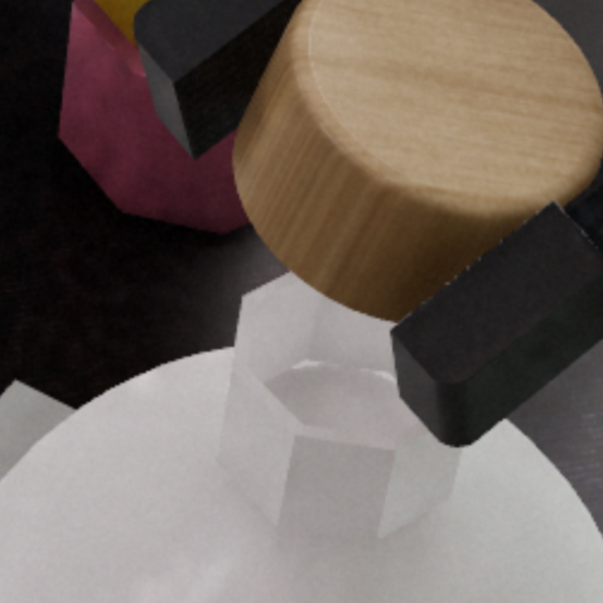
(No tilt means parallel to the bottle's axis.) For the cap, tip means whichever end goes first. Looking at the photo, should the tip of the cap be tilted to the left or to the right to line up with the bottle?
To the right.

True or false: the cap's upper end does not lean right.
false

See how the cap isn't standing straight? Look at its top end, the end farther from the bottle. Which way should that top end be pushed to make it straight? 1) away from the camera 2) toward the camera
1

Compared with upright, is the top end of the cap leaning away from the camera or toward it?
toward
